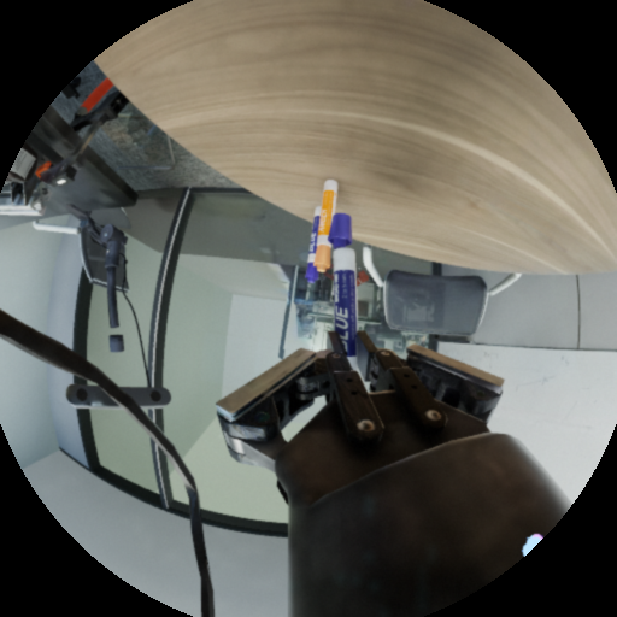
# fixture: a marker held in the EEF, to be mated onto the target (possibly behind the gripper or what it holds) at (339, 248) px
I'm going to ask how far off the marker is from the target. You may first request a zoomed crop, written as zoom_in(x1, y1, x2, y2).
zoom_in(260, 190, 390, 320)
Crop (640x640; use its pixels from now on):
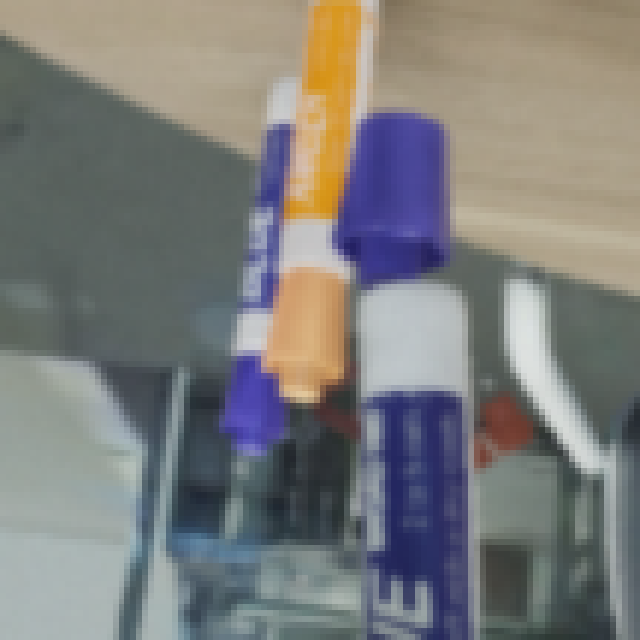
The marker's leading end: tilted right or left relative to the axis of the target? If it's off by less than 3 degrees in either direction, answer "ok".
left
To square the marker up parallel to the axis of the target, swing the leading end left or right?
right
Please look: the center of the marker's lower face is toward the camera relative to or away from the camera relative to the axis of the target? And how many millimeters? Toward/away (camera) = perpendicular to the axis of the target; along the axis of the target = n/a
Unclear from this view: probably between 8 mm toward and 4 mm away. I'd look again from closer, or from another side.
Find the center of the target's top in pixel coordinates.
(387, 286)
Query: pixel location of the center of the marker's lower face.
(411, 301)
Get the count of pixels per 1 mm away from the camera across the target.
2.2
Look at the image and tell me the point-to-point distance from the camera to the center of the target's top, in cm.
18.2 cm
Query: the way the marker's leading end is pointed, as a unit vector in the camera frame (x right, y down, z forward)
[0.00, -0.99, 0.13]
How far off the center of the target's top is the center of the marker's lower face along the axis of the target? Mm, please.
2 mm
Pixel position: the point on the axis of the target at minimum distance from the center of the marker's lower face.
(386, 299)
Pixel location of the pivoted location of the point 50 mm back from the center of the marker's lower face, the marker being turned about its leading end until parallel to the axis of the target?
(378, 611)
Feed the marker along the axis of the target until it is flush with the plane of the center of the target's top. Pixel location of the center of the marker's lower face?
(412, 288)
